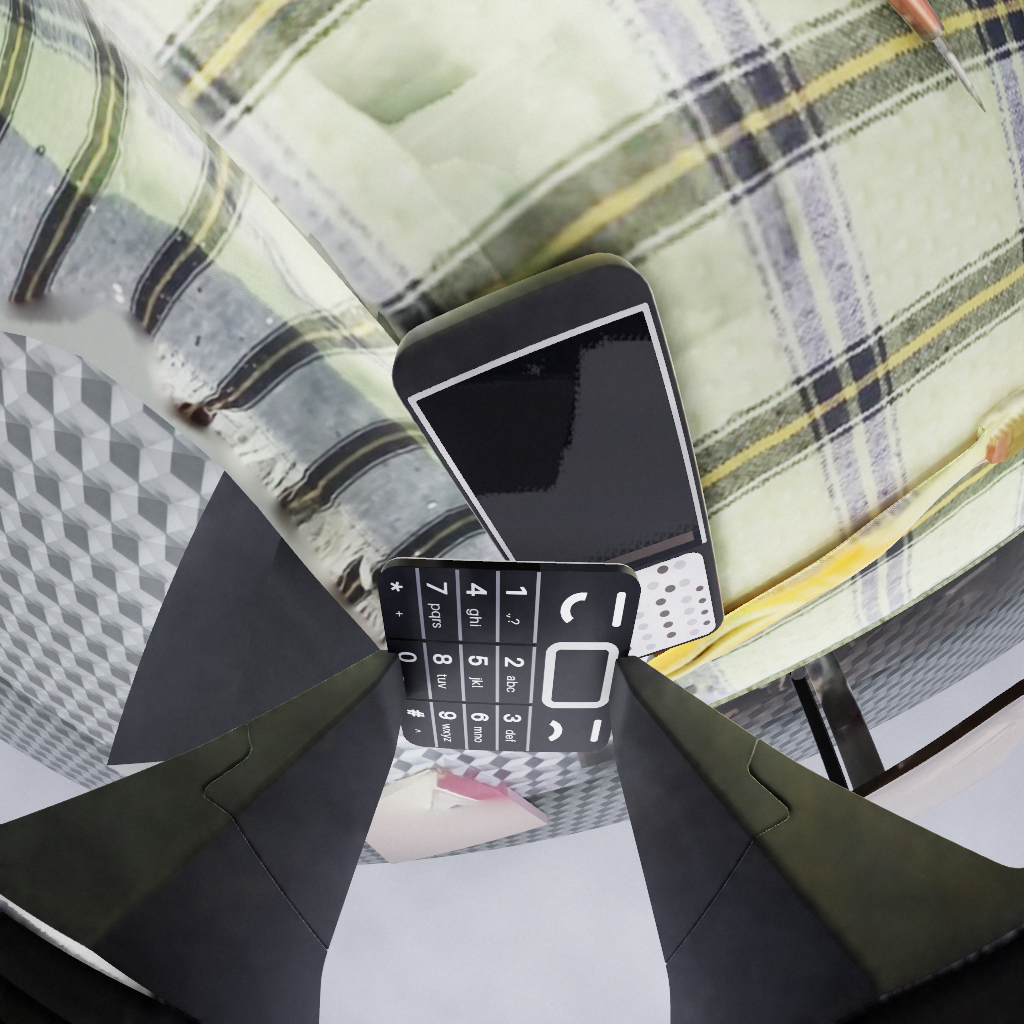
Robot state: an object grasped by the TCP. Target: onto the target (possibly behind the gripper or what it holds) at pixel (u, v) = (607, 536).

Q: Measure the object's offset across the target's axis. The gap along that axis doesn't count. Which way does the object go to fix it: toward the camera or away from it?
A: Away from the camera, 7 mm.
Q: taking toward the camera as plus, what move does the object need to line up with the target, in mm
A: -7 mm
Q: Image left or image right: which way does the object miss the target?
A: Image left
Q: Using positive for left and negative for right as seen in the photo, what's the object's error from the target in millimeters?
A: +25 mm
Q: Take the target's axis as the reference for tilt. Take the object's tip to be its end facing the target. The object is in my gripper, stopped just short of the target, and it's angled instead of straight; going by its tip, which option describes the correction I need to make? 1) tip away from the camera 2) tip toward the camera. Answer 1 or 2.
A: 2
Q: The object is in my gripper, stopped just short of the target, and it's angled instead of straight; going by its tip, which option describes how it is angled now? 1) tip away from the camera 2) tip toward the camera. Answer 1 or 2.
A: 1
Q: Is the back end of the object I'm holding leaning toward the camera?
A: Yes.
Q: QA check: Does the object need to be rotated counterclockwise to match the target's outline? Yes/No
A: Yes
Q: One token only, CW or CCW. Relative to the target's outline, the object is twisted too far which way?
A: CW
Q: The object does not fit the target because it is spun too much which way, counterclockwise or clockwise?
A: clockwise
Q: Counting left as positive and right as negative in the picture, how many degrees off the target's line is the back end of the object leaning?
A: 2.7°
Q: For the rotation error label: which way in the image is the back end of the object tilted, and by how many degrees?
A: Left, 2.7°
